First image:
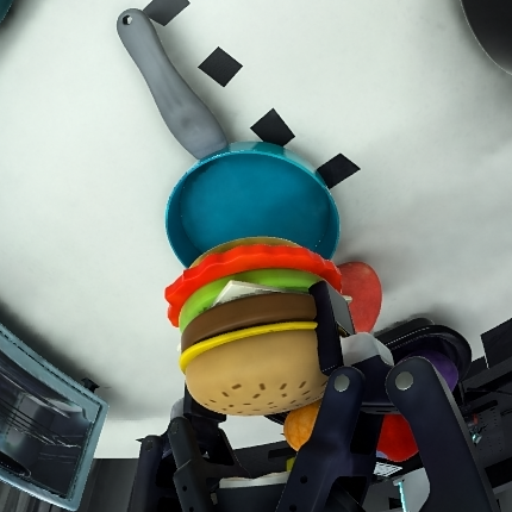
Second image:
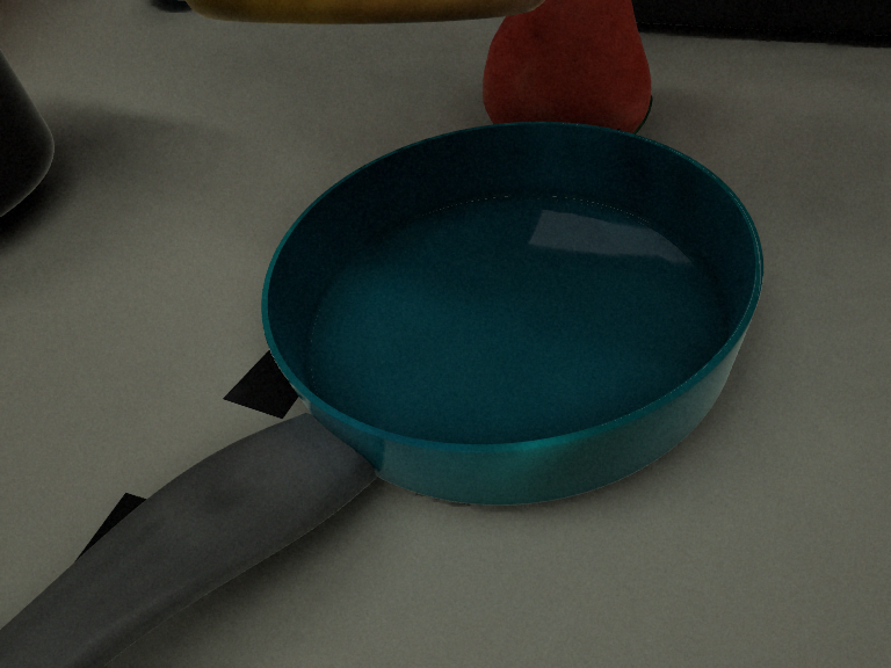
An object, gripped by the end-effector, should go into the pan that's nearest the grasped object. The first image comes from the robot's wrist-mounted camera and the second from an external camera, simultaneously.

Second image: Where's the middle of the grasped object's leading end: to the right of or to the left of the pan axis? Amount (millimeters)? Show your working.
Leading end at (373, 14), pan at (497, 246)
Gap along the axis ≈ 55.8 mm
Pushed straight in, it lands at (428, 259)
Its miss has a component of 70.1 px left
Scale that way ≈ 4.23 px/mm
Offset = 70.1 / 4.23 = 16.6 mm
Answer: Left, 16.6 mm

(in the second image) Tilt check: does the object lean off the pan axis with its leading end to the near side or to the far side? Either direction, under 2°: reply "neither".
Near side

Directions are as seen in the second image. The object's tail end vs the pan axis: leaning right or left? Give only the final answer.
Right
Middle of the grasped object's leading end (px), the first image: (250, 275)
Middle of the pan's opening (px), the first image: (250, 234)
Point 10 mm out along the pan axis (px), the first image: (249, 244)
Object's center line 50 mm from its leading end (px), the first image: (268, 375)
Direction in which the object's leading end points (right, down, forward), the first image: [-0.15, -0.75, 0.65]
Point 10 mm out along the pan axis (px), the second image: (493, 211)
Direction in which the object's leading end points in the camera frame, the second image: [0.01, 0.87, 0.50]
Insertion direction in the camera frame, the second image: [0.16, 0.69, 0.71]
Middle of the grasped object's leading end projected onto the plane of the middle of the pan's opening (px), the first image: (257, 213)
